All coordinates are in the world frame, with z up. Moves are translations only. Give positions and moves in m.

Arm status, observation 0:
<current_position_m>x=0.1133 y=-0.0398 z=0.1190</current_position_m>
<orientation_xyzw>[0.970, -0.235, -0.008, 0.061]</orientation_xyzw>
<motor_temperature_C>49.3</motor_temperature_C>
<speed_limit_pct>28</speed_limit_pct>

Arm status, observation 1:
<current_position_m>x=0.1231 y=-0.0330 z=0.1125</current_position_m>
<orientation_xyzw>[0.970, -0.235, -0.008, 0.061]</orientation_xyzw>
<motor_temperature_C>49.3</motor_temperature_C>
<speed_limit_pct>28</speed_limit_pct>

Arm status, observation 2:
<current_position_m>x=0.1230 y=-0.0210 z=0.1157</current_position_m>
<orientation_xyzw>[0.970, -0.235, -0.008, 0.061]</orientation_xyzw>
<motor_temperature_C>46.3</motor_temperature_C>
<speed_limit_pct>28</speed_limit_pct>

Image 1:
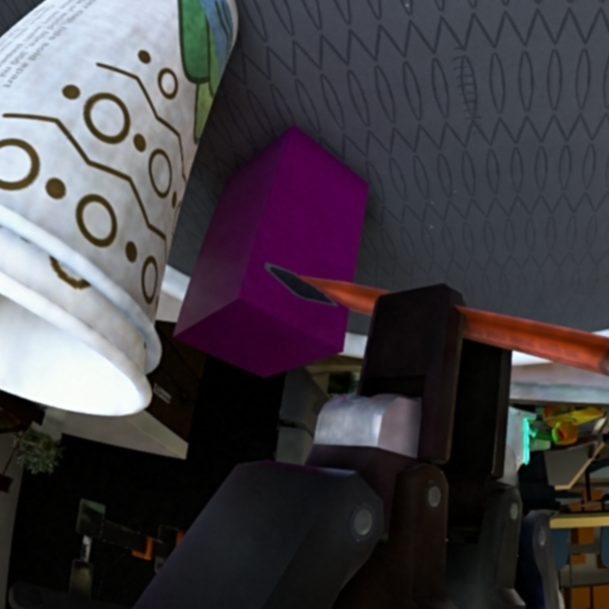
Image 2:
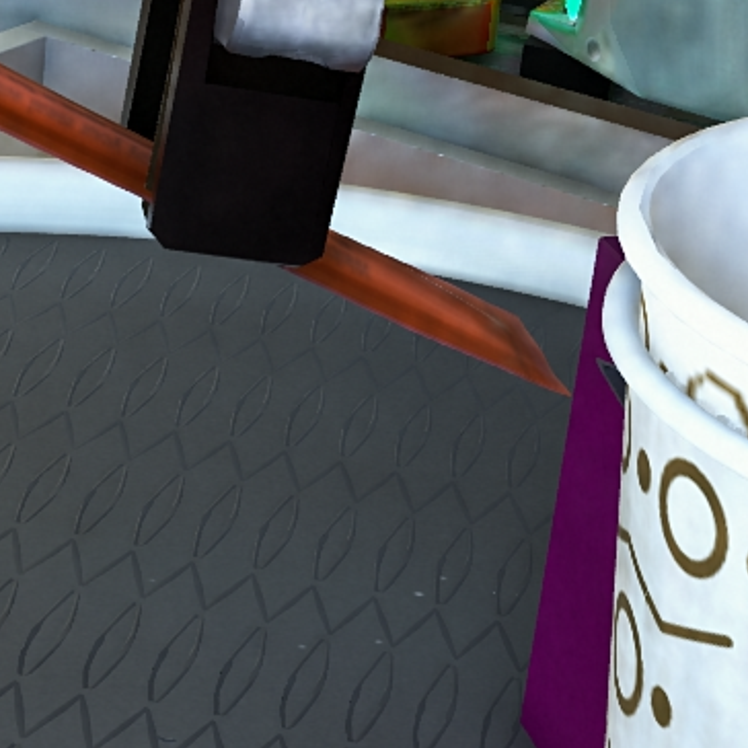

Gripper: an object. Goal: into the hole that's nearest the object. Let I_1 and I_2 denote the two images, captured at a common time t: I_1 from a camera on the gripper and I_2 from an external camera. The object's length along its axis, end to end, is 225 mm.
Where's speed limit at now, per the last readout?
28%
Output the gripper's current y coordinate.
-0.0210 m
